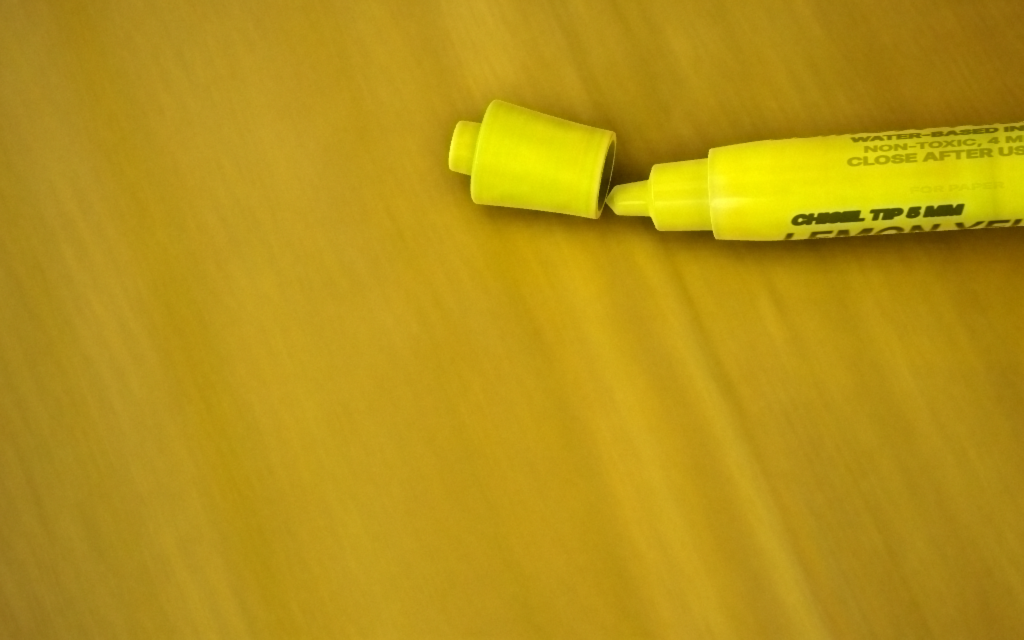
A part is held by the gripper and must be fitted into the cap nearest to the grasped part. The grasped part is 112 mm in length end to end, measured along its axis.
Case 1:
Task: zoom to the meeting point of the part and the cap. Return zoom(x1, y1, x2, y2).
zoom(560, 130, 780, 350)
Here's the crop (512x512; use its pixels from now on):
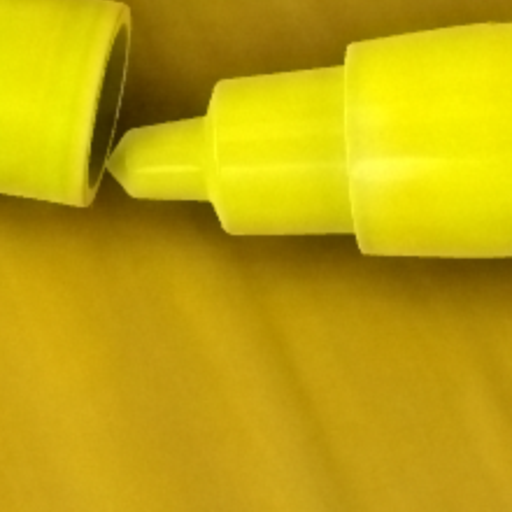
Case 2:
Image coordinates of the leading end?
(104, 165)
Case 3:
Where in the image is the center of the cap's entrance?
(107, 106)
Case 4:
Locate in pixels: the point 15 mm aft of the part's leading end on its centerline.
(301, 152)
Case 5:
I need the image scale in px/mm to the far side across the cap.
1.6
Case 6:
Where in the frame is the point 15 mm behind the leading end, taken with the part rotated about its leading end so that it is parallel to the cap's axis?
(298, 204)
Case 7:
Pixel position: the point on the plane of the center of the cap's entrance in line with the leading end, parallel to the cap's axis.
(95, 163)
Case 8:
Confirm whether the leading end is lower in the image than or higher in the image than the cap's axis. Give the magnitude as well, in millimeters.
4.4 mm lower
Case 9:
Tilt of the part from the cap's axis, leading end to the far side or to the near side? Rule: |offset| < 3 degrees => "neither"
neither
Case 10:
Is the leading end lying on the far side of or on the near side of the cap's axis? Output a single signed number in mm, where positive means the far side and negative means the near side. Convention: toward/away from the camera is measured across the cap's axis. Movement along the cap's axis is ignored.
-0.1
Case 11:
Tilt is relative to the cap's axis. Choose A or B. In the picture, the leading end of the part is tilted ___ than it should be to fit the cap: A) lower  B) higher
A
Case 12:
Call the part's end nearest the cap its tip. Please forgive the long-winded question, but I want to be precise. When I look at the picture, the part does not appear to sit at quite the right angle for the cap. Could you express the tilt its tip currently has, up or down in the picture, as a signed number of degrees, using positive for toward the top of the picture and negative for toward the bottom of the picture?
-15°
